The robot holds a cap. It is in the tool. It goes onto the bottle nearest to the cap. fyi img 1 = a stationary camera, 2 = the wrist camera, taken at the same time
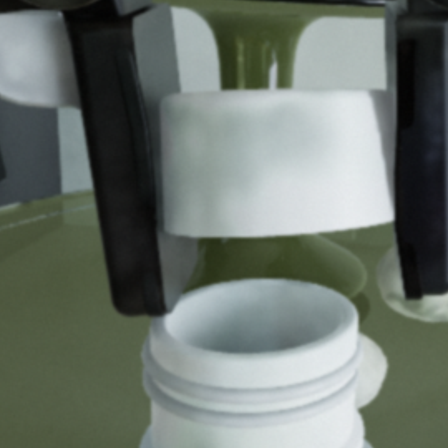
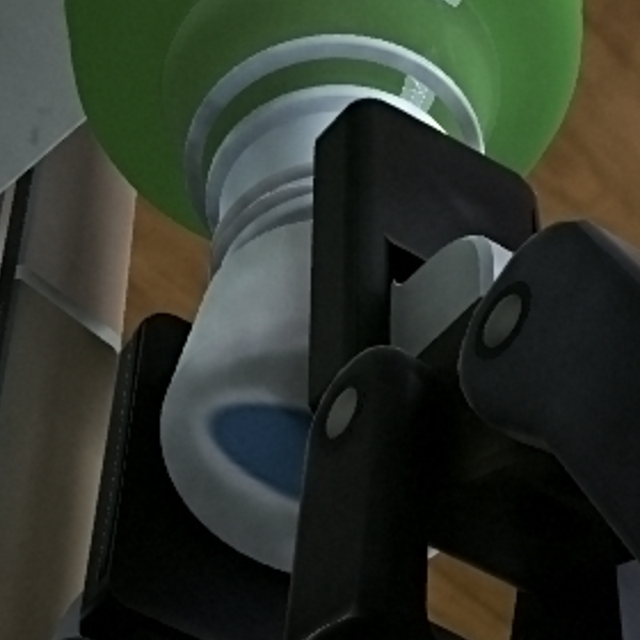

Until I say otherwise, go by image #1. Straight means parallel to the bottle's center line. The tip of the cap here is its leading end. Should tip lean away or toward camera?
away
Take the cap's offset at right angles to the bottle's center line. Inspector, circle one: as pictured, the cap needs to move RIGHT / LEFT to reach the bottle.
Left
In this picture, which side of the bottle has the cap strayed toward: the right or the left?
It has strayed toward the right.
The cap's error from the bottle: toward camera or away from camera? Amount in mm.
Away from camera, 1.9 mm.
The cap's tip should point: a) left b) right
a
